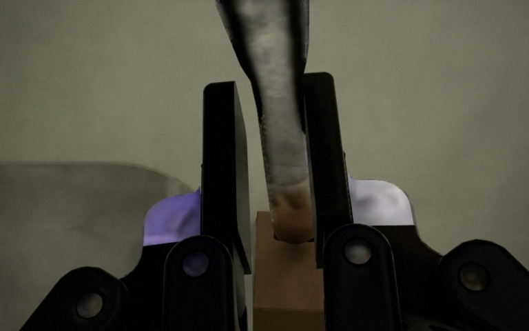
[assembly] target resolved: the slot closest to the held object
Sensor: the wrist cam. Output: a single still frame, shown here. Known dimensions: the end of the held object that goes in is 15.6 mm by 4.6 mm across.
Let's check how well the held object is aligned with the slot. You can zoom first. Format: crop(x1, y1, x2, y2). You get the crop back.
crop(210, 90, 410, 290)
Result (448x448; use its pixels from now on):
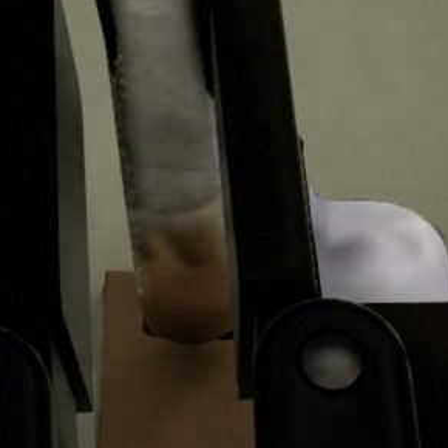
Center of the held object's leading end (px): [196, 335]
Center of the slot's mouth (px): [194, 322]
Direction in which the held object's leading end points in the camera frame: [0.09, 0.42, 0.91]
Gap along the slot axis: 3.5 mm
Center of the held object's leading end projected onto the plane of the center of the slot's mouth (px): [194, 346]
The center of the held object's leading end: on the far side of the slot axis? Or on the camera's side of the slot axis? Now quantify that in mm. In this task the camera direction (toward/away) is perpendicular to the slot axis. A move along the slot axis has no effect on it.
4.5 mm to the camera's side
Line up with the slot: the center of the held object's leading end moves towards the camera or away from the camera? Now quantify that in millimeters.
4.5 mm away
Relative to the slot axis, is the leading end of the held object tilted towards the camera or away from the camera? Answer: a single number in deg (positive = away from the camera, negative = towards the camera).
14
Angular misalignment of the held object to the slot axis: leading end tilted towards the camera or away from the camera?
Away
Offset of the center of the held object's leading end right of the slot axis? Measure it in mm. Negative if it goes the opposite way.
0.5
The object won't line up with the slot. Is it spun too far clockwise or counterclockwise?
It's spun 5° too far counterclockwise.
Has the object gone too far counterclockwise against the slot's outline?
Yes
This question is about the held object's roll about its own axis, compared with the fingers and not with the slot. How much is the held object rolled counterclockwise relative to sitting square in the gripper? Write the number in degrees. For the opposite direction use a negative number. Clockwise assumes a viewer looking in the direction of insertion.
2
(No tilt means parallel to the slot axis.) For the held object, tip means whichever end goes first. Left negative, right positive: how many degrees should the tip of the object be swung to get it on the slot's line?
-4°
